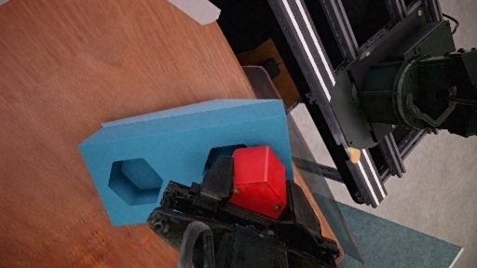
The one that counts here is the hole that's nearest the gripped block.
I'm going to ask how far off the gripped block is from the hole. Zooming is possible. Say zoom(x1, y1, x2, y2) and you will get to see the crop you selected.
zoom(180, 88, 360, 268)
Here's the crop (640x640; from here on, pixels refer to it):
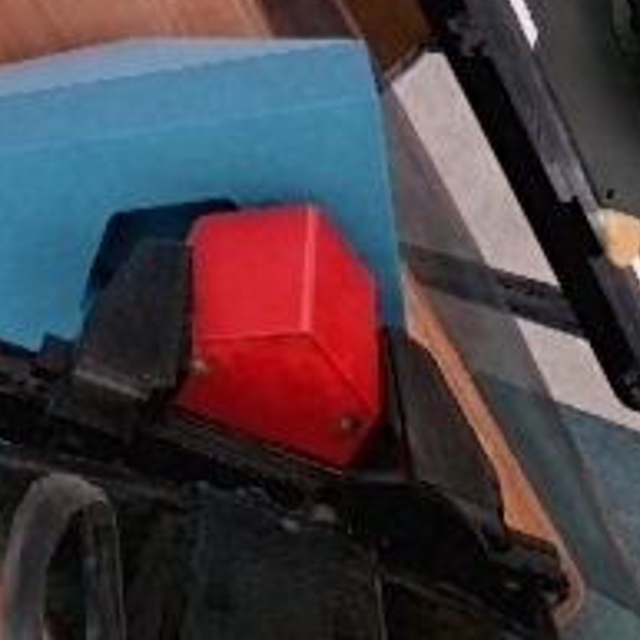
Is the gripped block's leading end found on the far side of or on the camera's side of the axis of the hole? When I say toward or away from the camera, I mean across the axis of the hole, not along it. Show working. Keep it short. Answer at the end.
Leading end at (269, 289), hole at (187, 293)
Gap along the axis ≈ 4.8 mm
Pushed straight in, it lands at (269, 278)
Its miss has a component of 23.3 px towards the camera
Scale that way ≈ 4.15 px/mm
Offset = 23.3 / 4.15 = 5.6 mm
So: Camera's side
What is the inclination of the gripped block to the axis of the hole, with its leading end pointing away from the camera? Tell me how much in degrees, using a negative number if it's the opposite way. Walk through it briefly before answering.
If it were straight, the gripped block would be seen about 30° from end-on
It's seen about 36° from end-on
Its rear end leans 36 - 30 = 6° away from the camera, so its leading end points towards the camera
So: -6
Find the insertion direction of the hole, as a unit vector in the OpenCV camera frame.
[0.07, -0.39, 0.92]
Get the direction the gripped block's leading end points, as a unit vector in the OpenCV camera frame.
[0.11, -0.48, 0.87]
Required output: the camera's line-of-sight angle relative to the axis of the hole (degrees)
31 degrees
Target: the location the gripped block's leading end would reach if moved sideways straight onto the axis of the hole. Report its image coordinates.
(185, 304)
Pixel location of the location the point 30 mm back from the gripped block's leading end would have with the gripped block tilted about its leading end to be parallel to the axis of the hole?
(267, 375)
